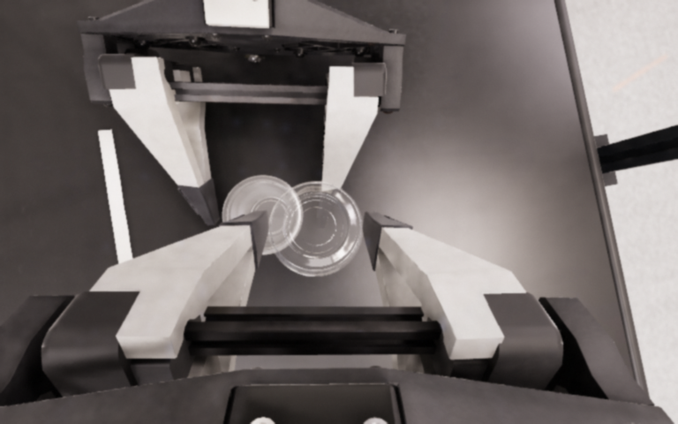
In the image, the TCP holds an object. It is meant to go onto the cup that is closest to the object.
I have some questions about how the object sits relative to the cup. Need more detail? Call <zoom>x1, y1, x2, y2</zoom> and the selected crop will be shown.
<zoom>150, 60, 470, 380</zoom>
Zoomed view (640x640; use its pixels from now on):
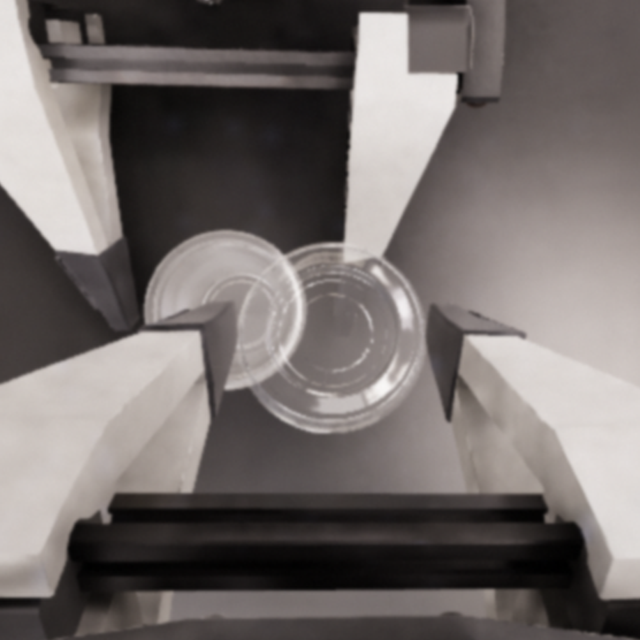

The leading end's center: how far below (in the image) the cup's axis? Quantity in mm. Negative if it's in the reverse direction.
7.1

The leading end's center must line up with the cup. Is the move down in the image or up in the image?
up

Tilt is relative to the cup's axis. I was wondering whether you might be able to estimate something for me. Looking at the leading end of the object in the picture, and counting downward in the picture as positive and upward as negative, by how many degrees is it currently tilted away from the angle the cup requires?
+10°

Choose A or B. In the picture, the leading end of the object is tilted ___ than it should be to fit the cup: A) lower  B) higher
A
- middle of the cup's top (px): (225, 309)
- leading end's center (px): (332, 335)
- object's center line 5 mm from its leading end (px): (332, 331)
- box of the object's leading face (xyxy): [236, 243, 426, 433]
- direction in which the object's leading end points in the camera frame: [-0.07, 0.23, 0.97]

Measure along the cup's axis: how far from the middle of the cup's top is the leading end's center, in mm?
Unclear when looking along the axis: probably 10 to 30 mm. A look from the side would help.
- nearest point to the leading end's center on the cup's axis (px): (213, 306)
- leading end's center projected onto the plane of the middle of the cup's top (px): (332, 335)
